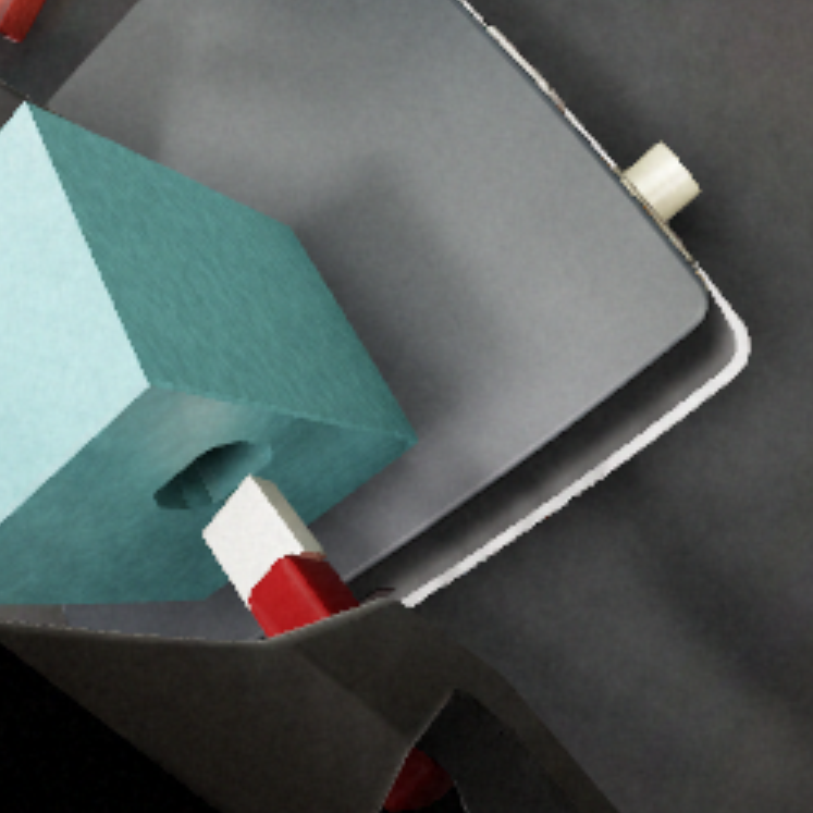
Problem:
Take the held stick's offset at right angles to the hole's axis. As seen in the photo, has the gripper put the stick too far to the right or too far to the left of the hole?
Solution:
It has put it too far to the right.
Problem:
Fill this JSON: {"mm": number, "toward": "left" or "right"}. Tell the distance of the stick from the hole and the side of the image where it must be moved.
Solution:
{"mm": 1, "toward": "left"}
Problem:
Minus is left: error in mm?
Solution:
1 mm
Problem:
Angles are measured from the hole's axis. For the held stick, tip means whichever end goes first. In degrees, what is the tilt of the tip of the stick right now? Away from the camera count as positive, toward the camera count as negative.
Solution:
+16°
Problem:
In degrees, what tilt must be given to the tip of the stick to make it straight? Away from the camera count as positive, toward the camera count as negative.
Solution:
-16°
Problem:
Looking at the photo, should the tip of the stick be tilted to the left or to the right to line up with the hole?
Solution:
To the right.
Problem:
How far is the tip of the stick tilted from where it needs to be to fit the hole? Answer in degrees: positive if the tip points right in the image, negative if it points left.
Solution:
-7°
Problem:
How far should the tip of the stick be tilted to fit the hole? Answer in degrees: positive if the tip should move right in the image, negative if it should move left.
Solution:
+7°
